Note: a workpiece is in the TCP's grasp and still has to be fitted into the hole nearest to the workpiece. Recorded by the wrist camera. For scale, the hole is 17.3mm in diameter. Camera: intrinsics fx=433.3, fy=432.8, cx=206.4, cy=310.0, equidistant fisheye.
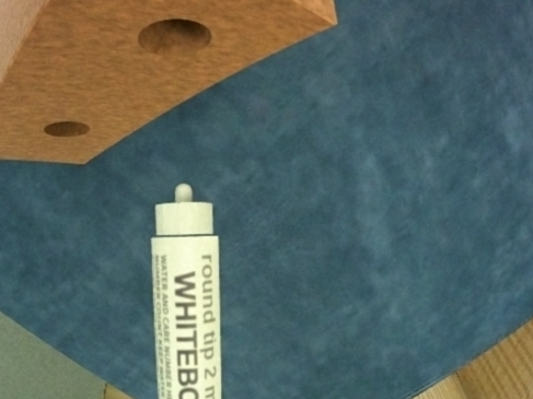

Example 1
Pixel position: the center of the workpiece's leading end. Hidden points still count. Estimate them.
(183, 183)

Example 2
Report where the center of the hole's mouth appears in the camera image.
(174, 38)

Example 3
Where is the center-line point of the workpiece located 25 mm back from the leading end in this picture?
(186, 286)

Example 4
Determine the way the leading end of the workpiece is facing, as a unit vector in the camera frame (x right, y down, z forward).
[-0.02, -0.98, -0.18]

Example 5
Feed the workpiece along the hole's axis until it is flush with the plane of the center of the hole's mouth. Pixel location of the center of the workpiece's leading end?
(180, 60)

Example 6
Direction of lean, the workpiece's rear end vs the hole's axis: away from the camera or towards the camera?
away

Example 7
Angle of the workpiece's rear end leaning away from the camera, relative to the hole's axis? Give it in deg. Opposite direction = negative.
+6

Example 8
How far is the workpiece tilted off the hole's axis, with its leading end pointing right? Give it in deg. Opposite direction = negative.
0

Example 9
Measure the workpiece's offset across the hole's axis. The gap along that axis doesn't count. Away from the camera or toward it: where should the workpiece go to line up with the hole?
Toward it
